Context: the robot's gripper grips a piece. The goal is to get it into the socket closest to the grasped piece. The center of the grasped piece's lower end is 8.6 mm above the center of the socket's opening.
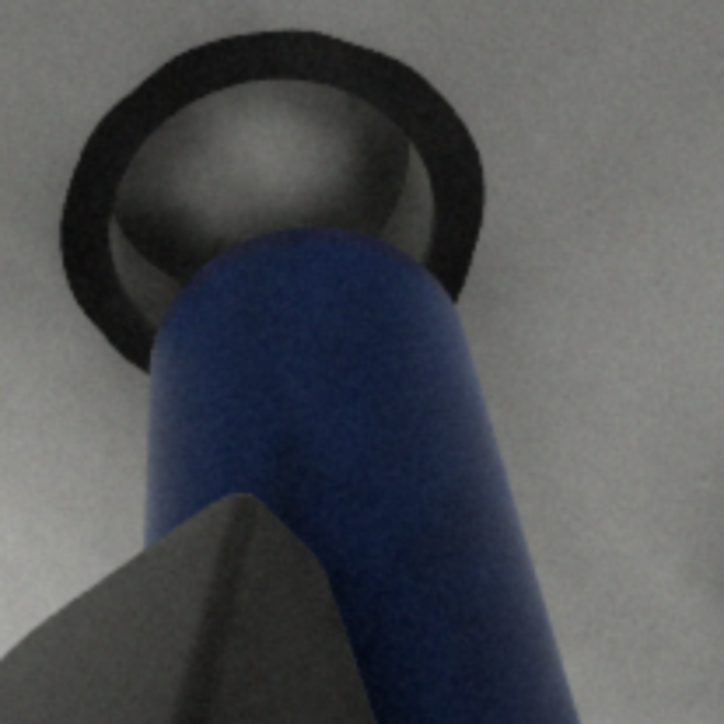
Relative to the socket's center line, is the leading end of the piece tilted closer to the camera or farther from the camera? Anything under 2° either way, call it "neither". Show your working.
If it were straight, the piece would be seen about 34° from end-on
It's seen about 27° from end-on
Its tail end leans 34 - 27 = 7° closer to the camera, so its leading end points farther from the camera
=> farther
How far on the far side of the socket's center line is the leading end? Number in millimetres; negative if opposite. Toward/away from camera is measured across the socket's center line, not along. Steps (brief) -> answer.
Leading end at [310, 374], socket at [274, 234]
Gap along the axis ≈ 8.6 mm
Pushed straight in, it lands at [288, 286]
Its miss has a component of 53.7 px farther from the camera
Scale that way ≈ 16.61 px/mm
Offset = 53.7 / 16.61 = 3.2 mm
=> 3.2
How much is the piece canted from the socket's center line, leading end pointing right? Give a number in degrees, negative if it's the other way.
3
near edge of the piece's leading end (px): [275, 226]
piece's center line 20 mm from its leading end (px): [338, 596]
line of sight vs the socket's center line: 30°
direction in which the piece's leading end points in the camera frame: [-0.08, -0.55, 0.83]
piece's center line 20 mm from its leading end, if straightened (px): [374, 635]
